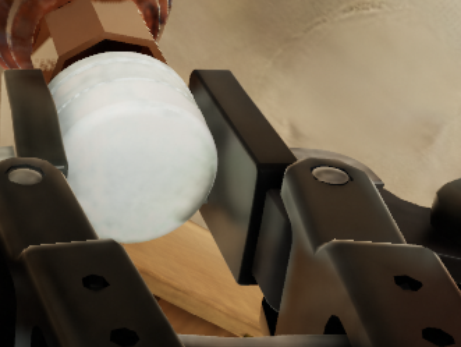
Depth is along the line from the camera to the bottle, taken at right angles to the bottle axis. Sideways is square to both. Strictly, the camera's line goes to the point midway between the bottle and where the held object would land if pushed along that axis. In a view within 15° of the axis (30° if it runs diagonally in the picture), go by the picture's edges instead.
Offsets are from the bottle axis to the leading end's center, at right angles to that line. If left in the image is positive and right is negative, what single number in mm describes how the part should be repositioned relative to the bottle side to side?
-2 mm
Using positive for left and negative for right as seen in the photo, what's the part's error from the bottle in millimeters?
+2 mm
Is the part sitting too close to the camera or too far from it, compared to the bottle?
Too far
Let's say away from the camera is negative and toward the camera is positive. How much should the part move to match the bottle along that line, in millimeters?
+5 mm
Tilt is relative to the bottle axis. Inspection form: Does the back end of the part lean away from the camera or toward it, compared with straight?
The back end leans 6° toward the camera.
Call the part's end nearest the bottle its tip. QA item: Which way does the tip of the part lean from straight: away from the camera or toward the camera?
The tip leans 6° away from the camera.
